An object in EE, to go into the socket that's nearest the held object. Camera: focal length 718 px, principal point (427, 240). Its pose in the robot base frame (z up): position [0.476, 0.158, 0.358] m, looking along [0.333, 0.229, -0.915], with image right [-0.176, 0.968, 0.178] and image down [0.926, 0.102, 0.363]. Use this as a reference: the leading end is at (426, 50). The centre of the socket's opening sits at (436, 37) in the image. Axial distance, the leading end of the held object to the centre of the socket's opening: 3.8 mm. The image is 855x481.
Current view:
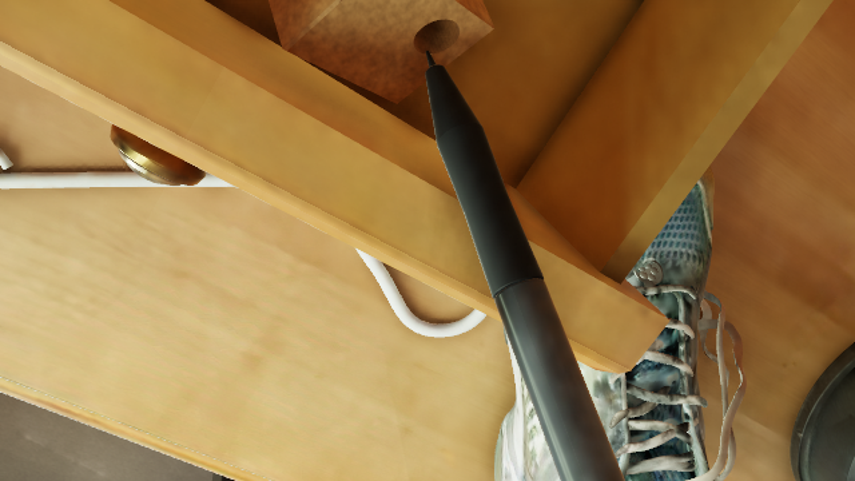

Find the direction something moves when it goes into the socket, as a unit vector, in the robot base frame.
[-0.62, -0.29, -0.73]
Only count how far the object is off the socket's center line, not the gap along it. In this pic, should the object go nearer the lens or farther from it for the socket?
Farther
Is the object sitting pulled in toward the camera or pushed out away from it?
Pulled in toward the camera, 2 mm.
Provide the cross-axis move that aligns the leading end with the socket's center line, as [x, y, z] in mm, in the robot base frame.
[-0.2, 3.4, -1.2]
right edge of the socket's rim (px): (459, 27)
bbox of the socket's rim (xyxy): [413, 19, 459, 54]
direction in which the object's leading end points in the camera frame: [-0.31, -0.87, 0.38]
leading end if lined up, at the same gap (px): (442, 52)
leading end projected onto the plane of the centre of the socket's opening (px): (421, 35)
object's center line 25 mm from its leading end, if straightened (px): (469, 158)
